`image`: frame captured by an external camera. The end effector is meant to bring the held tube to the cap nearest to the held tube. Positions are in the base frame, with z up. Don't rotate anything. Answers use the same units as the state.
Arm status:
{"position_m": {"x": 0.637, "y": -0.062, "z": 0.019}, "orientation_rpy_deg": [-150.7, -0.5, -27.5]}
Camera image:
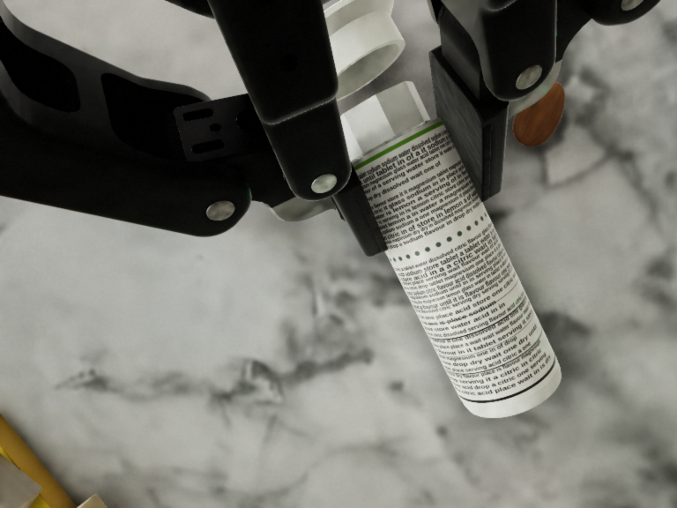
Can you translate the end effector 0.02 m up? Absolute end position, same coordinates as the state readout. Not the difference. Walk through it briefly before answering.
Now at {"x": 0.637, "y": -0.062, "z": 0.019}
Move by {"x": 0.000, "y": 0.000, "z": 0.020}
x: 0.637 + 0.000 = 0.637
y: -0.062 + 0.000 = -0.062
z: 0.019 + 0.020 = 0.039
Final answer: {"x": 0.637, "y": -0.062, "z": 0.039}
